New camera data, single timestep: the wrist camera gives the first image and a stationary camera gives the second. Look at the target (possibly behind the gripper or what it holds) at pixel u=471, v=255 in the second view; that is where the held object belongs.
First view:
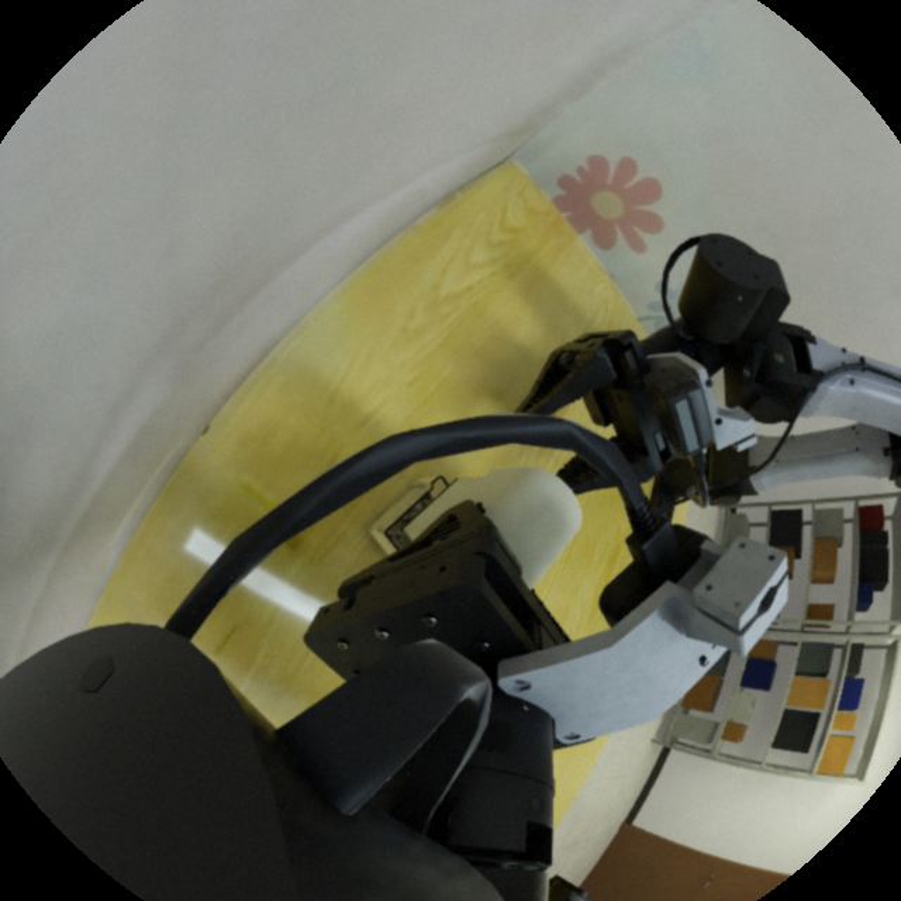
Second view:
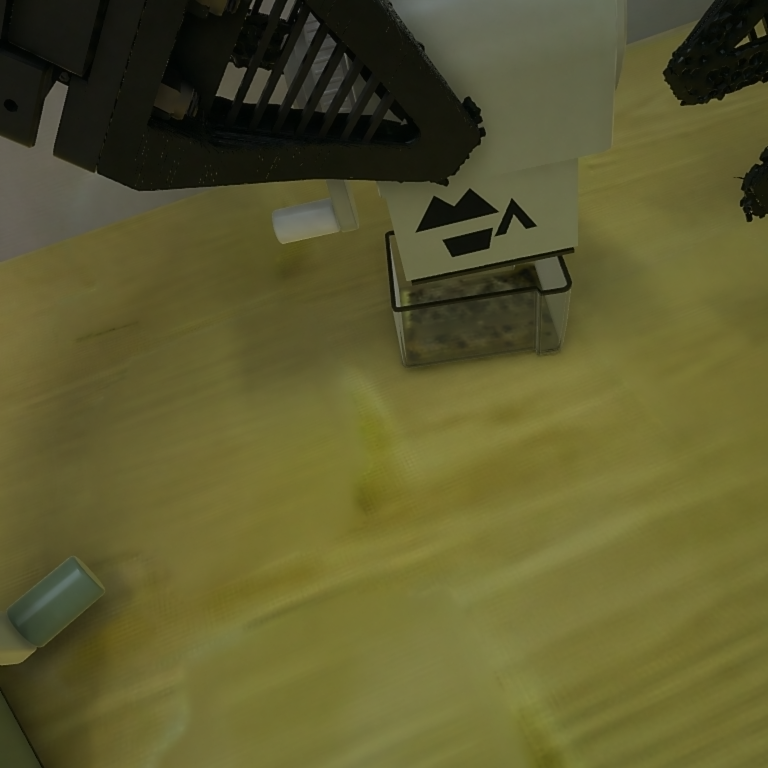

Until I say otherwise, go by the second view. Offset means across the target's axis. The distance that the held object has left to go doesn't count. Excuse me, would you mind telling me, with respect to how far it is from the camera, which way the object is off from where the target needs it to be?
Too near the camera

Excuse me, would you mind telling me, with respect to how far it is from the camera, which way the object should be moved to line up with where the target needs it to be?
Farther from the camera

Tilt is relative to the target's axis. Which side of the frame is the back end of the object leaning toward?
Left

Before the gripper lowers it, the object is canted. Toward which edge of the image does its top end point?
Left

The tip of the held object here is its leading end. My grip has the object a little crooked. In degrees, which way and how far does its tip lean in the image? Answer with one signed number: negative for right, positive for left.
-3°

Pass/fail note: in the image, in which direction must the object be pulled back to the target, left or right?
Left

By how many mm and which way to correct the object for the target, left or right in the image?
3 mm left
